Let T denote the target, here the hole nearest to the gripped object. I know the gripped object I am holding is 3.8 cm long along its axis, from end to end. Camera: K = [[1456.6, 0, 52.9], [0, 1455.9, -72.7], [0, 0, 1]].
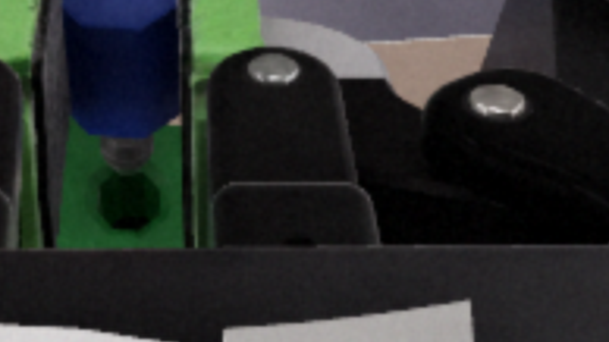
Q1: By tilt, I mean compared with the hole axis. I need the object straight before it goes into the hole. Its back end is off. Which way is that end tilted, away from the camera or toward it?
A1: Away from the camera.
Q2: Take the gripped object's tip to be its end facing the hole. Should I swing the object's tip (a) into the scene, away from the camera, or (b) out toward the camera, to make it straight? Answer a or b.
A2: a
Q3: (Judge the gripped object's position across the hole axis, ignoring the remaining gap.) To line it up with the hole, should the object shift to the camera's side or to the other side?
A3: the other side
